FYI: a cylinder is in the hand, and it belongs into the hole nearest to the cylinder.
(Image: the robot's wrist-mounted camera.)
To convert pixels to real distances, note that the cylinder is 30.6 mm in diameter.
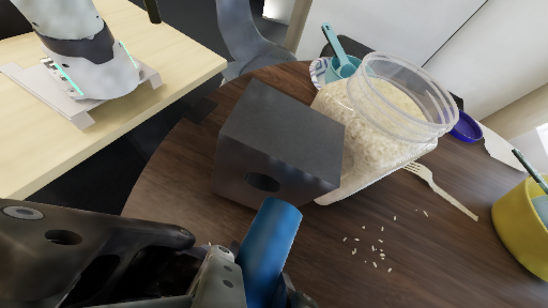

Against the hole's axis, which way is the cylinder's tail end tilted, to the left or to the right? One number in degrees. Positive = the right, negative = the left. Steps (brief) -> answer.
Leading end at [283, 207]
50 mm back along its center line: [249, 281]
If it were straight, that would be at [262, 287]
The difference has a component of 14.1 px to the left
At about 1.68 px/mm, that's 14.1 / 1.68 = 8.4 mm
Its tail end leans asin(8.4 / 50) = 10° that way, so its leading end points to the right
Answer: -10
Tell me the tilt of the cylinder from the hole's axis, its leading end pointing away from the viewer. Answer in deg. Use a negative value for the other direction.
-1
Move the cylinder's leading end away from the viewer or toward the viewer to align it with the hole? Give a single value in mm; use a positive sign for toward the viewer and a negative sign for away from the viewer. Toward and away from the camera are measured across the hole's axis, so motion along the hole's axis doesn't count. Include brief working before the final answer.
Leading end at [283, 207], hole at [262, 182]
Gap along the axis ≈ 15.1 mm
Pushed straight in, it lands at [288, 189]
Its miss has a component of 1.8 px toward the viewer
Scale that way ≈ 0.51 px/mm
Offset = 1.8 / 0.51 = 3.5 mm
Answer: -3.5
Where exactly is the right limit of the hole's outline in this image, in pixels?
[281, 189]
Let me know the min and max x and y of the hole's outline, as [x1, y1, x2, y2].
[243, 172, 281, 192]
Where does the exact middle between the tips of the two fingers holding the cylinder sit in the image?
[252, 269]
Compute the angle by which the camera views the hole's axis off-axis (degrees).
67°
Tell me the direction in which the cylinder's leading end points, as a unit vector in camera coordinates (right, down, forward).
[0.44, -0.74, 0.51]
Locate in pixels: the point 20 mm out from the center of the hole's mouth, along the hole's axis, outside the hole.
[253, 206]
